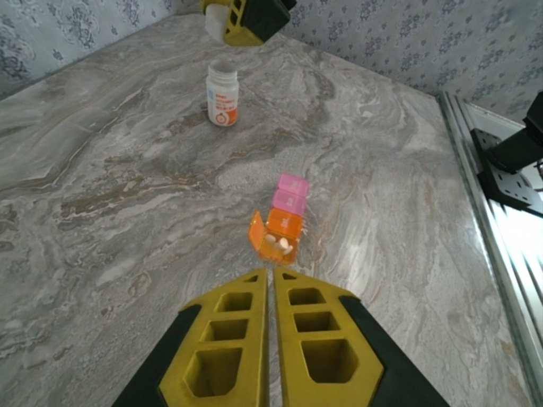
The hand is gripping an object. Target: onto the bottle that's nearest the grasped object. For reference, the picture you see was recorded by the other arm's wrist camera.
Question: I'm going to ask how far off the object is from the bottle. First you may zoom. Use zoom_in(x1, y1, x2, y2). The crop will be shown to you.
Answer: zoom_in(160, 0, 260, 100)
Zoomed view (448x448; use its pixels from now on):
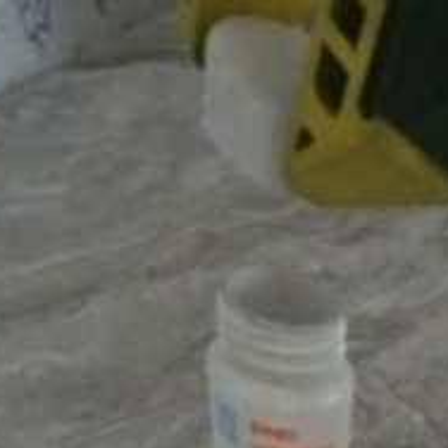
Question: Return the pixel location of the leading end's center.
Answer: [286, 144]
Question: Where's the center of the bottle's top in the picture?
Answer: [282, 294]
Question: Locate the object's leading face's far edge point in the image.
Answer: [288, 98]
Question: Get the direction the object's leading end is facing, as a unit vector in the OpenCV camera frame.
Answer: [-0.38, 0.38, 0.84]
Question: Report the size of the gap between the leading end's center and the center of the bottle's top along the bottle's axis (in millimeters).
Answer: 35 mm
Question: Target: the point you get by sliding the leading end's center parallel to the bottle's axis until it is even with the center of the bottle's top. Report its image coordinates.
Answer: [284, 293]
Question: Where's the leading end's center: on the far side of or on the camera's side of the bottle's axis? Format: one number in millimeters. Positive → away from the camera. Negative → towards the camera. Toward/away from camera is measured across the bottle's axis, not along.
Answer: 1
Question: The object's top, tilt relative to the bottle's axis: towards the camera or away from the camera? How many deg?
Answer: Towards, 7 degrees
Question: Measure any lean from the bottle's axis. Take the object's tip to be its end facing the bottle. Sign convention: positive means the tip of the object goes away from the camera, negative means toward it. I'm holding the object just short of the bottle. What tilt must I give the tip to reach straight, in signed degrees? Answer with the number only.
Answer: -7
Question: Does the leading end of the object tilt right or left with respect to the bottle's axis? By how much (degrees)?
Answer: Left, 9 degrees
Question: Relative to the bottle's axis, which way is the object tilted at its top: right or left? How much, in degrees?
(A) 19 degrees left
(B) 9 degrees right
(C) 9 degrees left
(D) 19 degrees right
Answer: B
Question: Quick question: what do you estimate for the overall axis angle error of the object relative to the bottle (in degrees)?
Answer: 11 degrees
